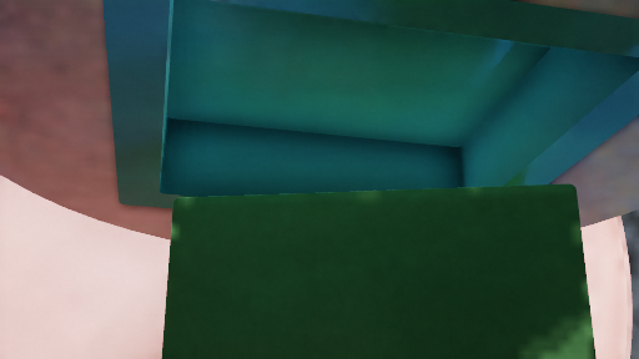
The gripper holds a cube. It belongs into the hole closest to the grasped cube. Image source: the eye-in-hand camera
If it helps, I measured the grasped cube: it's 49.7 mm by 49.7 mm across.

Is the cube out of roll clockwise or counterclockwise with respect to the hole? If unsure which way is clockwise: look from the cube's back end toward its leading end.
Counterclockwise

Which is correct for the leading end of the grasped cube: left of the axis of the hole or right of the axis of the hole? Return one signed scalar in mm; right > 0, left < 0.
2.1

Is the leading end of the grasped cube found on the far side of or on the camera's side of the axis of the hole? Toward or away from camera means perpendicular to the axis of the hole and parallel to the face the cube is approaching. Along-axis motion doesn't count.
Far side

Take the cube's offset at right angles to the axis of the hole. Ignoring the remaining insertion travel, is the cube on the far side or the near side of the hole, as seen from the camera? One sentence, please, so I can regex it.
It is on the far side.

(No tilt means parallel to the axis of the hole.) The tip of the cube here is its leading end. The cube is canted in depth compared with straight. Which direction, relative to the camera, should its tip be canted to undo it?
Away from the camera

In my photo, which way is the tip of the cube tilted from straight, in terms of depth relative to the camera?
Toward the camera

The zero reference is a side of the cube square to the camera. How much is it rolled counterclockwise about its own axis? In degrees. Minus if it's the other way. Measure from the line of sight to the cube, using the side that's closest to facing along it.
2.5

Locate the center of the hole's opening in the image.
(360, 138)

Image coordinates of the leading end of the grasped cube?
(377, 239)

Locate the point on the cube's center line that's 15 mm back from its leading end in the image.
(380, 338)

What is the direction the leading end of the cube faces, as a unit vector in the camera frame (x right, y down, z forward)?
[0.00, -0.94, 0.33]

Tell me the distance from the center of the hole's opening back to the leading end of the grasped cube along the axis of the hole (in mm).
6.9 mm

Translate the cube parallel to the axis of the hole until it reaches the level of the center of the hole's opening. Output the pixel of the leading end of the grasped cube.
(376, 198)

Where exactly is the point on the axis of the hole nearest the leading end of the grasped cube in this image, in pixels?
(361, 186)
